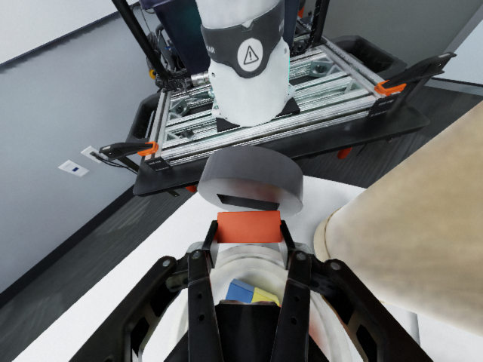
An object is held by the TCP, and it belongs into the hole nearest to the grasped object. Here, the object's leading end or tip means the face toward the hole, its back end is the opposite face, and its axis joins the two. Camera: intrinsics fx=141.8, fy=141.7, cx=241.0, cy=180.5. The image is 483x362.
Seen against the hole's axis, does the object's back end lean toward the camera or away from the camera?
away
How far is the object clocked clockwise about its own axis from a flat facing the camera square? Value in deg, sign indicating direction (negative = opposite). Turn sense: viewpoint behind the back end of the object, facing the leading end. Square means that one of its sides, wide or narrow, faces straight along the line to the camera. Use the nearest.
-1
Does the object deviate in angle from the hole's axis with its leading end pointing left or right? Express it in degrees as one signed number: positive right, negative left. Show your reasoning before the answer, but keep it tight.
Leading end at [248, 212]
20 mm back along its center line: [249, 233]
If it were straight, that would be at [245, 232]
The difference has a component of 4.3 px right
At about 1.03 px/mm, that's 4.3 / 1.03 = 4.2 mm
Its back end leans asin(4.2 / 20) = 12° that way, so its leading end points left
Answer: -12
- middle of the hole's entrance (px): [247, 203]
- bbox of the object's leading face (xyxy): [217, 210, 279, 214]
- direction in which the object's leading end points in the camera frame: [-0.02, -0.94, 0.33]
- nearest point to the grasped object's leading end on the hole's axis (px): [246, 211]
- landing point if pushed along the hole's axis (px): [250, 204]
